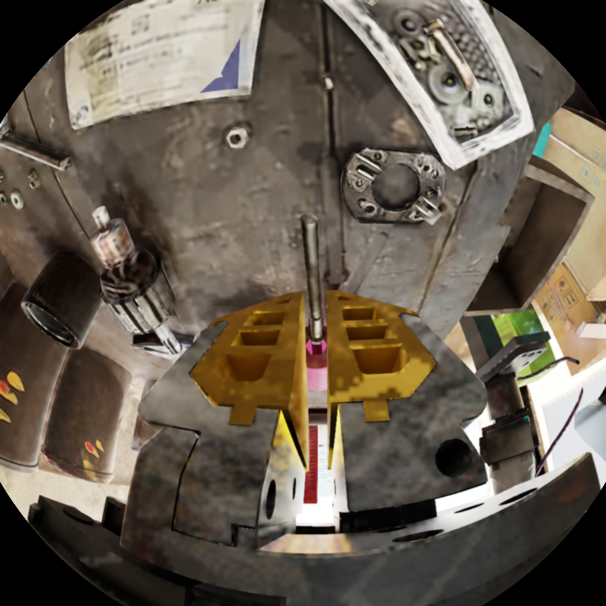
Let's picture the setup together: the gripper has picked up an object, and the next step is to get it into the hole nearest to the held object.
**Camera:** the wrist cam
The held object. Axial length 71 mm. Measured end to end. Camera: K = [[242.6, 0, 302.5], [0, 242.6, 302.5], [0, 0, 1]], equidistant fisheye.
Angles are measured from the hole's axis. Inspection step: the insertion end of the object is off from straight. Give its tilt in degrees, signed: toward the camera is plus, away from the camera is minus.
-5.0°
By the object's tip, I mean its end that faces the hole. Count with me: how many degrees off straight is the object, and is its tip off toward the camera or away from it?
5.0 degrees, away from the camera.
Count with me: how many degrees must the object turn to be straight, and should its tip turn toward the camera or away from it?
5.0 degrees, toward the camera.
